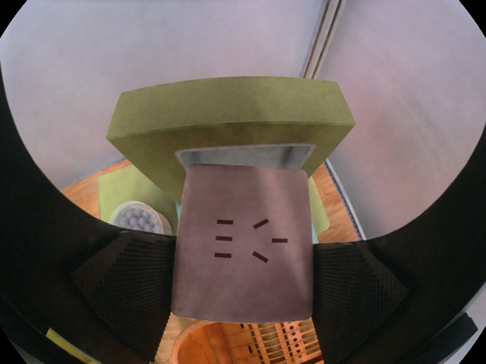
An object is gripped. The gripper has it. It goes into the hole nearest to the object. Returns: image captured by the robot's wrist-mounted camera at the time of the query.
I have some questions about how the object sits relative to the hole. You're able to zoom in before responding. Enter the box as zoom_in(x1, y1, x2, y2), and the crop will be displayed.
zoom_in(140, 110, 370, 340)
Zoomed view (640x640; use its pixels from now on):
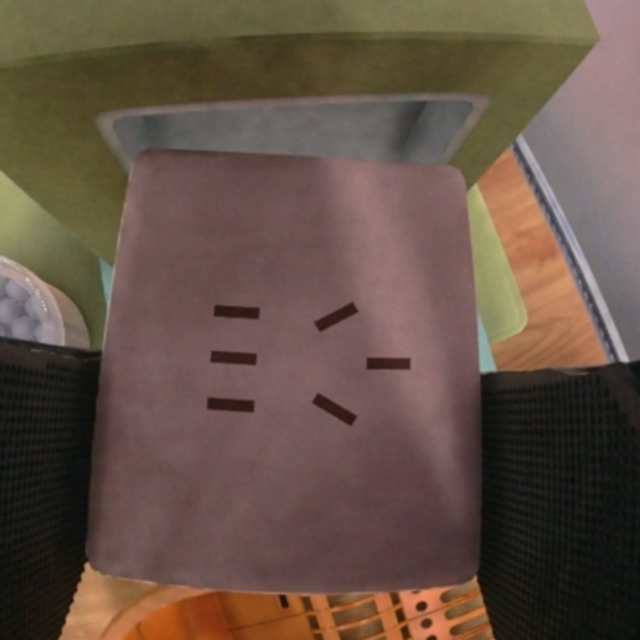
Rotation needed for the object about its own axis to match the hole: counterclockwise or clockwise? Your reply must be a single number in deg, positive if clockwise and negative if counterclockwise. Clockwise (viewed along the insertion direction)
-1
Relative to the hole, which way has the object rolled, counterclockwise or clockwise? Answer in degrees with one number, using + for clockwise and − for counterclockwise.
+1
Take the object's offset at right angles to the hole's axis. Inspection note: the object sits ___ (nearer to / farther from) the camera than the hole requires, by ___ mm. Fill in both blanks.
Farther from, 3.7 mm
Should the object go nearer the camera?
Yes
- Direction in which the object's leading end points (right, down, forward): [0.04, -0.90, 0.43]
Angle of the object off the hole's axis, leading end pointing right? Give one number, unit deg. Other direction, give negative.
+6
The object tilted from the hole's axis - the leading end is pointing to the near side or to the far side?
Far side
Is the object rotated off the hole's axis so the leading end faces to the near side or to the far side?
Far side
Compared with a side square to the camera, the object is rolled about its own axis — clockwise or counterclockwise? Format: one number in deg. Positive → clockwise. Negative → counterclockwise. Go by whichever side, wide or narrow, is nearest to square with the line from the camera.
+2
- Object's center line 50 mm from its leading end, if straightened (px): [312, 449]
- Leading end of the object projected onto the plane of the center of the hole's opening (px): [290, 182]
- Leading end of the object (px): [293, 215]
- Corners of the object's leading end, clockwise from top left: [135, 142], [464, 161], [395, 262], [179, 251]
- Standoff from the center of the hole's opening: 7.7 mm
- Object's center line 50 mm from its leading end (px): [283, 451]
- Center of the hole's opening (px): [291, 176]
